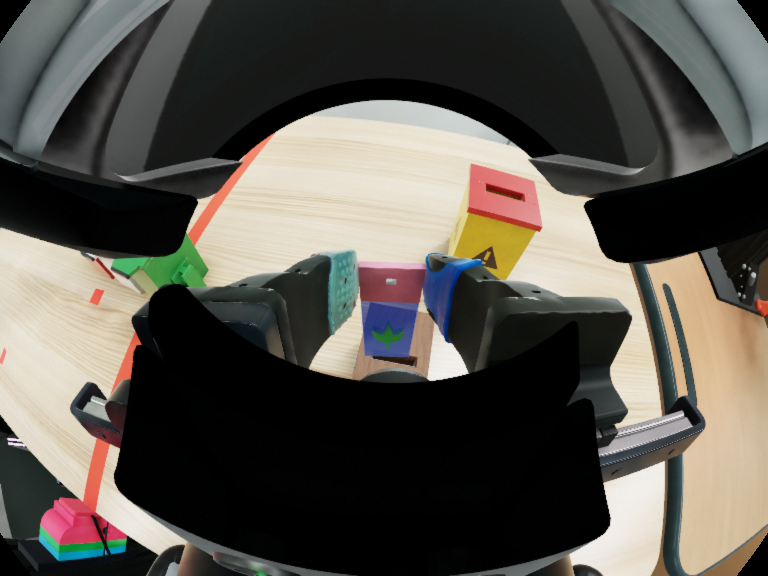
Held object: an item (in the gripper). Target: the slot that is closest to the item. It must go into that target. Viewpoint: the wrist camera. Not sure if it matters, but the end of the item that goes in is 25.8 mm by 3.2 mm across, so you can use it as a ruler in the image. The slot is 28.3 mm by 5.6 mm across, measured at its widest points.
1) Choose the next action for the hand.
Tilt the item's upper end 3° right and 6° towards the camera, pivoting on its bottom. Roll it 9° clockwise, as seen from its upper end. Shift the item 4.7 mm right and 4.5 mm away from the camera. Then push it straight in.
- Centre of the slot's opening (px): [393, 358]
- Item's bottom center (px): [386, 354]
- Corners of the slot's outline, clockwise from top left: [372, 349], [417, 357], [415, 366], [370, 358]
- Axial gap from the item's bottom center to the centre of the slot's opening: 15.8 mm
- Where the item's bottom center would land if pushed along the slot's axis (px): [385, 362]
